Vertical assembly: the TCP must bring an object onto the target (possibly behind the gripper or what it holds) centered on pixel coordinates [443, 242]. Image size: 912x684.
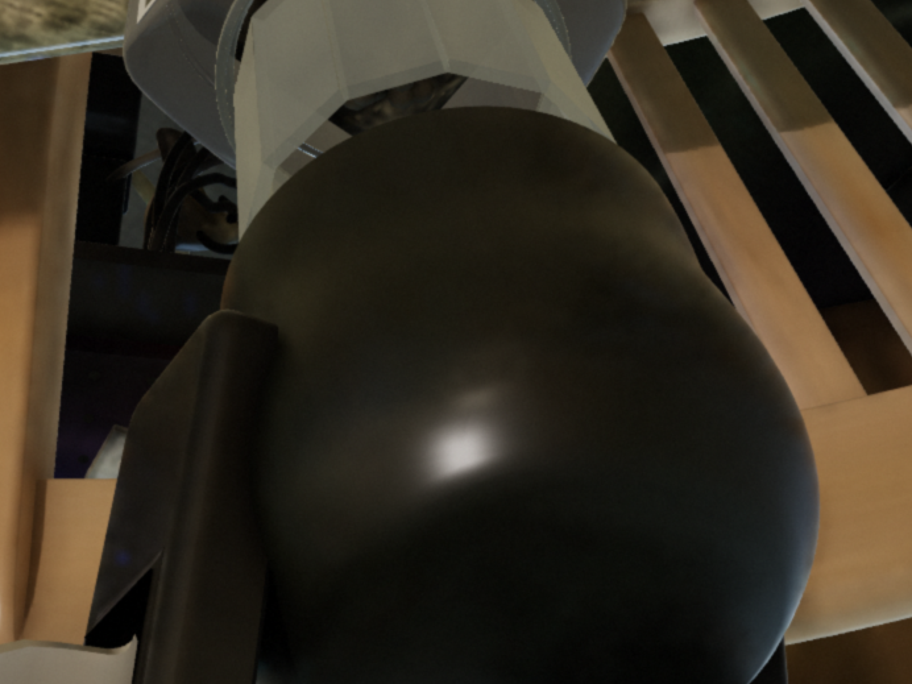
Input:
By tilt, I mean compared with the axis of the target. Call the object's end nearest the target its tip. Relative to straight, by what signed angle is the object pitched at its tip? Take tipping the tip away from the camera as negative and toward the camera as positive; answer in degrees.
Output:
+3°
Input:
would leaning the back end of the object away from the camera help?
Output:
no
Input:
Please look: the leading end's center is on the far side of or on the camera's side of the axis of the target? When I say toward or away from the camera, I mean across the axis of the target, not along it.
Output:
Far side
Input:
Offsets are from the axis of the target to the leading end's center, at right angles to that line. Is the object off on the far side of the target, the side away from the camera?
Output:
Yes
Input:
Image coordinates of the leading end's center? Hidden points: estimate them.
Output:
(461, 312)
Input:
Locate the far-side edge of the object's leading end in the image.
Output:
(505, 469)
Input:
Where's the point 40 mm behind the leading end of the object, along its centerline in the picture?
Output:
(553, 640)
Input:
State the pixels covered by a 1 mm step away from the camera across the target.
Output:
8.1
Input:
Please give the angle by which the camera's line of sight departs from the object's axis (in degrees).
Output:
39°
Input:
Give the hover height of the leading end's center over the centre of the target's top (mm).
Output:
8.6 mm
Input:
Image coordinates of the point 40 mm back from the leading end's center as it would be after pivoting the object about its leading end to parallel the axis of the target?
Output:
(548, 624)
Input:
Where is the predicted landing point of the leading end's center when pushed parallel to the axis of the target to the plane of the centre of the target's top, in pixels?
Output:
(448, 265)
